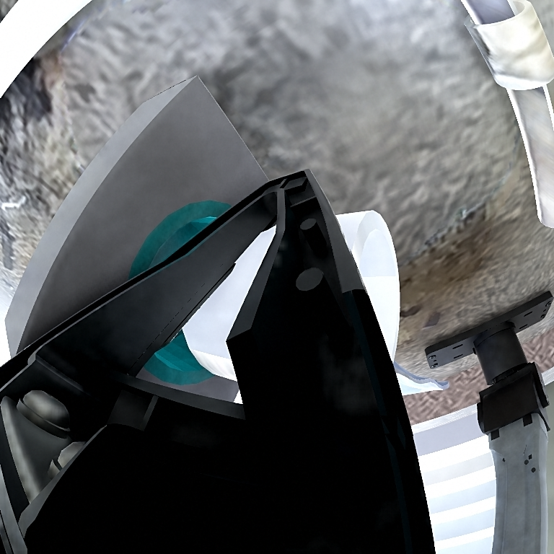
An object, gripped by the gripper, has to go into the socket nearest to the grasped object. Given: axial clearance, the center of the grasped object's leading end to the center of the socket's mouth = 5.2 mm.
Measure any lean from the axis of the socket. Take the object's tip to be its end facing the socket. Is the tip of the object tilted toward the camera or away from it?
away

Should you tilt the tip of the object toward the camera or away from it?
toward

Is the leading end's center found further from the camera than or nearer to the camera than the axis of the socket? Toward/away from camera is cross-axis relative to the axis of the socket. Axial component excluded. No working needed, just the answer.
Further

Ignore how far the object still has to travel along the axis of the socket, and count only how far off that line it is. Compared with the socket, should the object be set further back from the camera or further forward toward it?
Further forward

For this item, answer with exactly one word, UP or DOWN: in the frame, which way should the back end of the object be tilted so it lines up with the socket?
DOWN

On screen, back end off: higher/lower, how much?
Higher, 11°

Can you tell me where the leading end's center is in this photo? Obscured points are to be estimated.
(240, 305)

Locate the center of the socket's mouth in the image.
(209, 297)

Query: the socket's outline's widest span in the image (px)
159

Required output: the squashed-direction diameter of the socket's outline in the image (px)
113

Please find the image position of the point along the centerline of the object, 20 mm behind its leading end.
(297, 308)

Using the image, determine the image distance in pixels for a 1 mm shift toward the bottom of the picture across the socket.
3.5

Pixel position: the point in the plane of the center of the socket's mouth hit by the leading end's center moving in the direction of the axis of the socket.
(228, 301)
